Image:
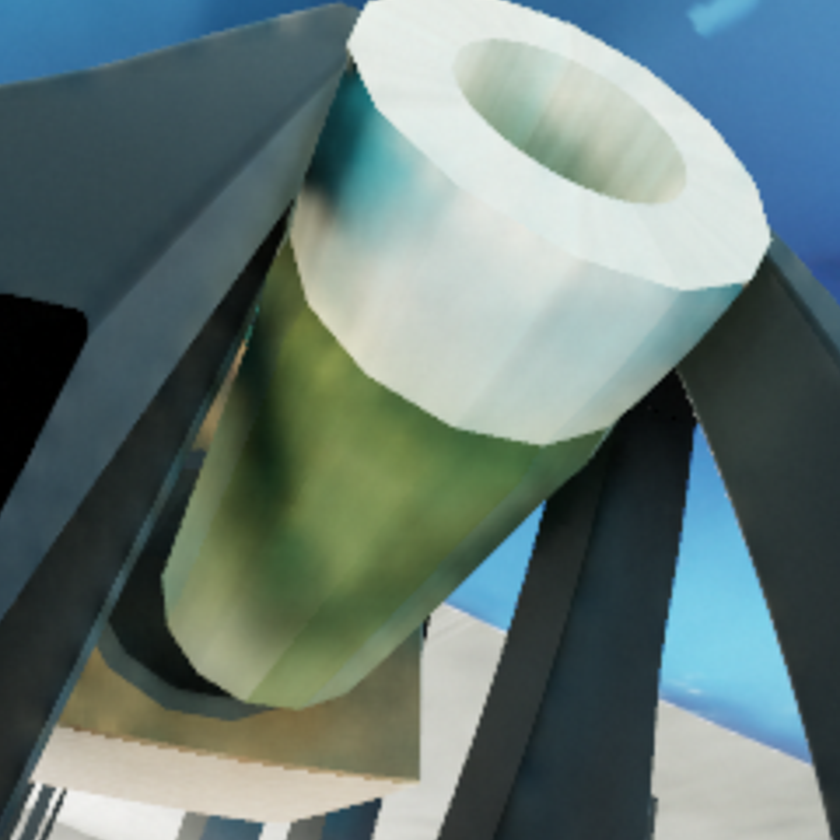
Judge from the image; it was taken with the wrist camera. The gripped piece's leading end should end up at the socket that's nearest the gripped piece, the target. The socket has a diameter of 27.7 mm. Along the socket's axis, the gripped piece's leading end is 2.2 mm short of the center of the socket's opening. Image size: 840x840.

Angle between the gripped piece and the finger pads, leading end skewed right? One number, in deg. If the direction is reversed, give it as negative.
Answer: 1
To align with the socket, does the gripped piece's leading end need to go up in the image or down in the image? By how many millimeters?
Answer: Up, 2.3 mm
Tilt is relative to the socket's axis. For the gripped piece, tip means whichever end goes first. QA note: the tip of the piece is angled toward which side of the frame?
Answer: Right
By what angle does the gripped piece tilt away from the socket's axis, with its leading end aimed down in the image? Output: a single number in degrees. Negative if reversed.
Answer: 3
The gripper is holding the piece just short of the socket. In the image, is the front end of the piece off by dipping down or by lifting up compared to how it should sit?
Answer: down
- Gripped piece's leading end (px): [278, 597]
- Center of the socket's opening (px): [214, 577]
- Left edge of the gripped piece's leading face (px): [161, 587]
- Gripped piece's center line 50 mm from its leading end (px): [475, 281]
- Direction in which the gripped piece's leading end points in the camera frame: [-0.23, 0.61, 0.76]
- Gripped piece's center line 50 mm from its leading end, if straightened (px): [564, 333]
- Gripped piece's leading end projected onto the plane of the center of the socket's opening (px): [271, 603]
